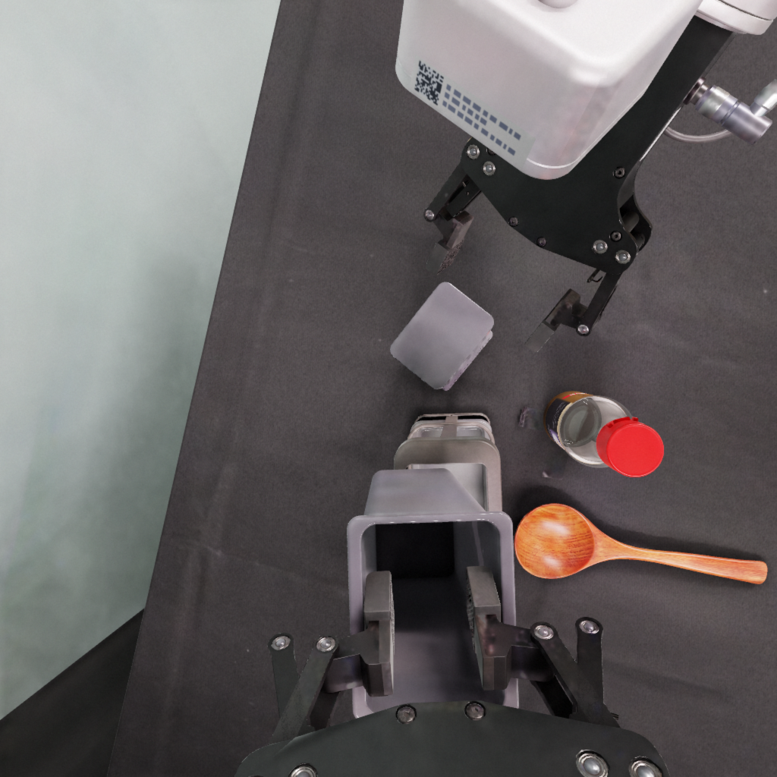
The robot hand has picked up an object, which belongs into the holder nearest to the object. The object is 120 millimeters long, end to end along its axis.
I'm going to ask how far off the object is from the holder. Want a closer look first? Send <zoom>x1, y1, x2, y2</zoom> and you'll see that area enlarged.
<zoom>250, 350, 580, 680</zoom>
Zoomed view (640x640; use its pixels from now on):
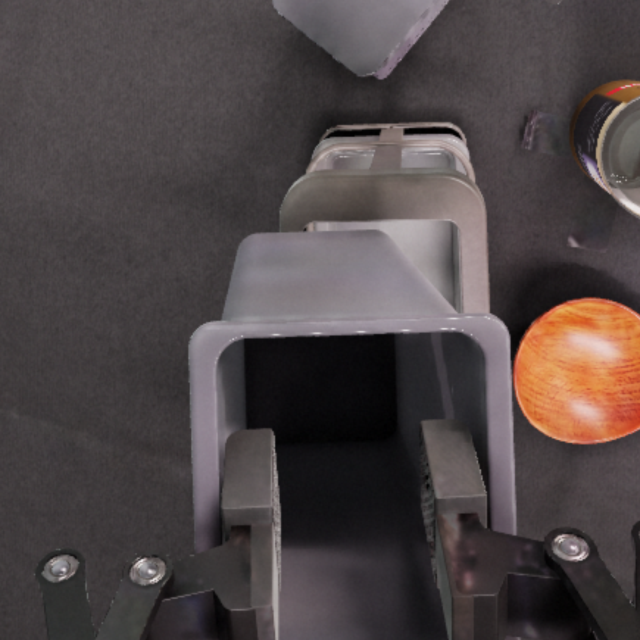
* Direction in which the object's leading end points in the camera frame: [0.00, 0.01, 1.00]

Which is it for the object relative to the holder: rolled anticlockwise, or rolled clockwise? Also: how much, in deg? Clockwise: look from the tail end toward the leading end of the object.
0°

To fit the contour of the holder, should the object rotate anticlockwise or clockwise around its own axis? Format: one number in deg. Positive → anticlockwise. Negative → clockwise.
0
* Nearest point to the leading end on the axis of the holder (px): [381, 347]
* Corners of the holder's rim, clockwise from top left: [301, 222], [460, 219], [468, 433], [309, 431]
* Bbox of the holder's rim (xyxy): [301, 219, 468, 433]
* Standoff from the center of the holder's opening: 20.1 mm
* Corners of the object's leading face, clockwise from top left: [236, 233], [394, 228], [401, 441], [243, 447]
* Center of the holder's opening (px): [384, 326]
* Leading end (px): [318, 337]

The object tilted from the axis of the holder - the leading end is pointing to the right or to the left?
Left

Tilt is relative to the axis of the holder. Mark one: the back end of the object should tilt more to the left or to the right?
left
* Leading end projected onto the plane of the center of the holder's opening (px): [325, 317]
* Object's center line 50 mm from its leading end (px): [329, 391]
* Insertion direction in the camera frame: [0.14, -0.04, 0.99]

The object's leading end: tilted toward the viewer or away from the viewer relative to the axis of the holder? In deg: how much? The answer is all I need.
Away, 5°
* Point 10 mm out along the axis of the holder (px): [382, 336]

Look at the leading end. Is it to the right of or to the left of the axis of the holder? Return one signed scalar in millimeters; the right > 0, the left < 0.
-17.2

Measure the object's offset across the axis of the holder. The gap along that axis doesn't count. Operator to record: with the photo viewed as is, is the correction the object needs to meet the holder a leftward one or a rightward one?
Rightward
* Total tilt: 9°
